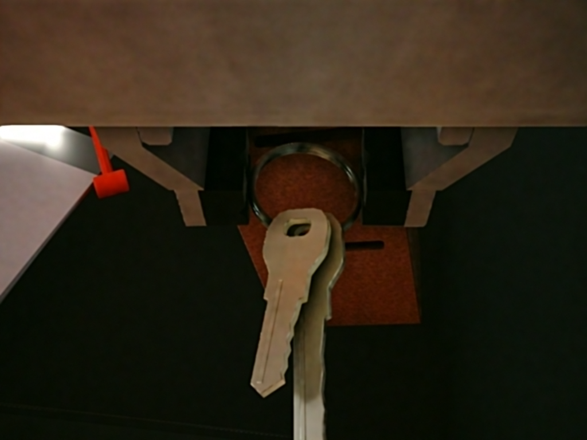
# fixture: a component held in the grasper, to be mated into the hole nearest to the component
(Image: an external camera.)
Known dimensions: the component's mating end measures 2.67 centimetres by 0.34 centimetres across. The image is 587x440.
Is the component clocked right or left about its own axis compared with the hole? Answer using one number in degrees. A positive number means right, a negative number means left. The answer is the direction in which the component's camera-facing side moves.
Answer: +20
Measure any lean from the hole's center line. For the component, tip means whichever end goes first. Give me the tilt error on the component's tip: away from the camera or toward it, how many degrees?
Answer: Toward the camera, 10°
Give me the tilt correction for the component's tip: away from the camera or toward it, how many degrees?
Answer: Away from the camera, 10°
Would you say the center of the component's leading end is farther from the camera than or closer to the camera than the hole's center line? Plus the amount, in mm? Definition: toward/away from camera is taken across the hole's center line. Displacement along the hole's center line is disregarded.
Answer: 0 mm
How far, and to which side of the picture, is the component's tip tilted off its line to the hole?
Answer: 4° to the left
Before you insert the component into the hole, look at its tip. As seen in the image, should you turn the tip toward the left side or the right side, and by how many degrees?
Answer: The right side, 4 degrees
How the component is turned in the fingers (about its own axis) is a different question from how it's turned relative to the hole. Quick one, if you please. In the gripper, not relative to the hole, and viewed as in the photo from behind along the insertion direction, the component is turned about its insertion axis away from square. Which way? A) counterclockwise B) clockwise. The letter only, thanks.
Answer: B
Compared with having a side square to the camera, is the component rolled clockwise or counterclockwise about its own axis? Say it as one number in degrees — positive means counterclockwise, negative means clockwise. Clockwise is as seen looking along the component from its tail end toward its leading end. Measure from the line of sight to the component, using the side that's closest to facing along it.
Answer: -6
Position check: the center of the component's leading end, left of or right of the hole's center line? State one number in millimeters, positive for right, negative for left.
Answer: +1
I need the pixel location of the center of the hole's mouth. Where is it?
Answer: (306, 137)
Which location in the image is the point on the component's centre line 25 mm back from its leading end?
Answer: (303, 234)
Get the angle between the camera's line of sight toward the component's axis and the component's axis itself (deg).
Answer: 52
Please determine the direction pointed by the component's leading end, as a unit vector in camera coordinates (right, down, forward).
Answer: [0.06, -0.85, 0.52]
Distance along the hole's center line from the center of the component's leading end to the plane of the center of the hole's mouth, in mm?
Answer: 3 mm
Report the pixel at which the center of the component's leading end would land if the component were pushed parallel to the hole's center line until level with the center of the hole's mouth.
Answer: (309, 137)
